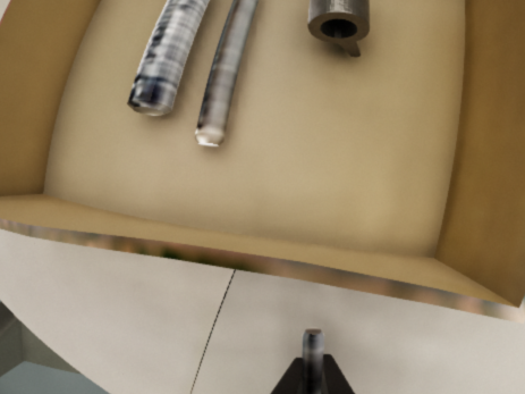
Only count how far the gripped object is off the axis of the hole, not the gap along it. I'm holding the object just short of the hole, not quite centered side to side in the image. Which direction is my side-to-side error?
Leftward.
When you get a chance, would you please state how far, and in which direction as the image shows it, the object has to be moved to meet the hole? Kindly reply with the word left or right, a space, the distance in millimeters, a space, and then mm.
right 5 mm
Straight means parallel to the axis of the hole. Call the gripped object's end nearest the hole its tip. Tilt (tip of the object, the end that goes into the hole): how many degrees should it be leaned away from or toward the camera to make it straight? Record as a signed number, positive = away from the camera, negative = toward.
3°
